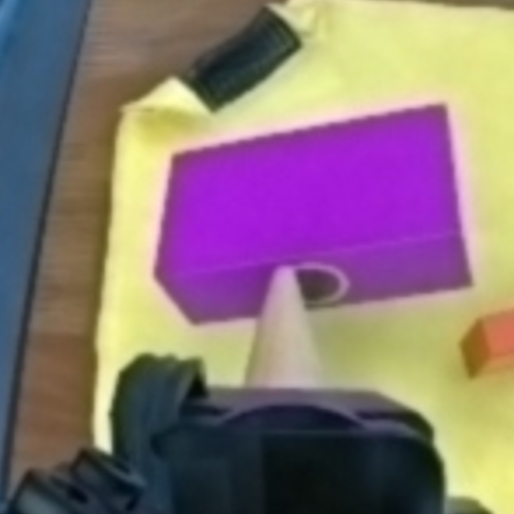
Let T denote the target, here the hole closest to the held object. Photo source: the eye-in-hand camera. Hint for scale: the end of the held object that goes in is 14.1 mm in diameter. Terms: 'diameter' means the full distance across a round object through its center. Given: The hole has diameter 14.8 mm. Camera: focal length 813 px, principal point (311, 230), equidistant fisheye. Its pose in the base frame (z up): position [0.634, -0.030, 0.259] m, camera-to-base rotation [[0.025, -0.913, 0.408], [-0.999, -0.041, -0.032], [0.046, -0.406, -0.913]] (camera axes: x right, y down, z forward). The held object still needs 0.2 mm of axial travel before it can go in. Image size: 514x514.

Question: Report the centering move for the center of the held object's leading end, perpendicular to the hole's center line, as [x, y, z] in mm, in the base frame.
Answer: [-1.7, -6.9, -7.6]
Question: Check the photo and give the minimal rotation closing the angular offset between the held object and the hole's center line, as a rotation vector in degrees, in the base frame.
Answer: [0, 9, 0]
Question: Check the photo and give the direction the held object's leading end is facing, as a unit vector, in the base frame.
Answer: [1.00, 0.01, -0.06]
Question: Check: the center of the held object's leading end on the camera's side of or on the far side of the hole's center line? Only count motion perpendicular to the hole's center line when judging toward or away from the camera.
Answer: Camera's side
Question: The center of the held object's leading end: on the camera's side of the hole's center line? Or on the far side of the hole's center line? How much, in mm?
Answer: Camera's side, 7.9 mm
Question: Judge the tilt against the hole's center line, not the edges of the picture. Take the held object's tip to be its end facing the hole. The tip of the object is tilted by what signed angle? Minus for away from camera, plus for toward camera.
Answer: +9°
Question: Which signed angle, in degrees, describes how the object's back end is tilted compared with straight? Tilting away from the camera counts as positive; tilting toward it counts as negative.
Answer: +9°
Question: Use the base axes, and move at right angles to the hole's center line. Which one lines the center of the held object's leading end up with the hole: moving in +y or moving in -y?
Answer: -y
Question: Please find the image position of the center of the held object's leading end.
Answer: (284, 267)
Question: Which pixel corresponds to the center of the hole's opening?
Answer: (311, 284)
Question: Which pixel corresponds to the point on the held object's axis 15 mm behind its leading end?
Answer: (282, 325)
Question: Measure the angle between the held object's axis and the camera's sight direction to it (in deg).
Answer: 65°
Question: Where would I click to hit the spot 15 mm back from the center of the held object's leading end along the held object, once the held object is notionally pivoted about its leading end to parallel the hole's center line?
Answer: (282, 321)
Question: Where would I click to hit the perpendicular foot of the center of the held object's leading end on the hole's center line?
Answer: (311, 285)
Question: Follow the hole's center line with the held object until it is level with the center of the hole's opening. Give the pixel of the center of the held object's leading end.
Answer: (284, 266)
